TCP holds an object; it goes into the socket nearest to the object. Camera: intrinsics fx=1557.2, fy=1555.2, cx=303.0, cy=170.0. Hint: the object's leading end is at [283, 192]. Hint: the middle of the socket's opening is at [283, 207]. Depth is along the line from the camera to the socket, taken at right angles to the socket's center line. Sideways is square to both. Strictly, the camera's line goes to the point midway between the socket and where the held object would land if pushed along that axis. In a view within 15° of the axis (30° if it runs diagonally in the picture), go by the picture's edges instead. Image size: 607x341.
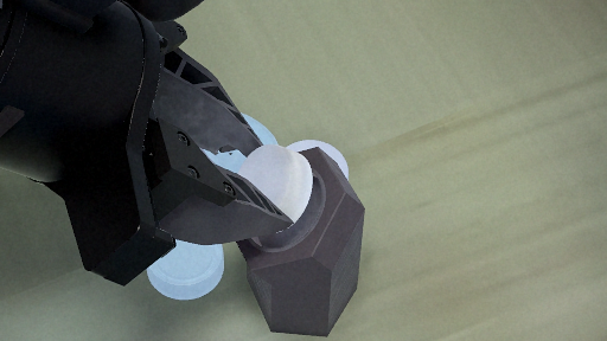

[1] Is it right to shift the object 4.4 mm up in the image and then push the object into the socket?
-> Not yet. That move goes the wrong way. Tilt the object's tail end 13° up in the image and 6° toward the camera, pivoting on its leading end. Move the object 4.4 mm down in the image. Then slide it straight in.
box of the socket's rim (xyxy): [246, 166, 322, 248]
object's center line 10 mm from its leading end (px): [264, 185]
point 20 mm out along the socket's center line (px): [255, 185]
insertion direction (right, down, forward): [0.53, 0.44, 0.73]
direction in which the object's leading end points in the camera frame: [0.71, 0.29, 0.64]
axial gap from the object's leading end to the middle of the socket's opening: 5.0 mm
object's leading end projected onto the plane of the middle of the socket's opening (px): [290, 198]
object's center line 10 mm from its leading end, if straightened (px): [269, 181]
